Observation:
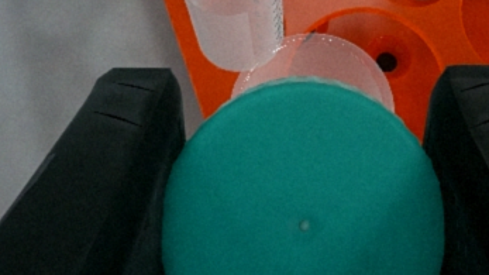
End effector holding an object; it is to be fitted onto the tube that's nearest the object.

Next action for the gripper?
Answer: Tilt the object's top 21° toward the top of the picture, pivoting on its lower end. Move the object 1 mm to the right and 11 mm toward the top of the picture. Then slide it straight on.
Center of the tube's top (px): [312, 109]
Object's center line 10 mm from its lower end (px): [302, 227]
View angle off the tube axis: 17°
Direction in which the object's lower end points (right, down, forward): [-0.01, 0.12, 0.99]
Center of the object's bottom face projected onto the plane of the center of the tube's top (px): [303, 218]
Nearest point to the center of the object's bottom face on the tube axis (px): [313, 84]
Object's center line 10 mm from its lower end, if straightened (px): [304, 175]
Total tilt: 21°
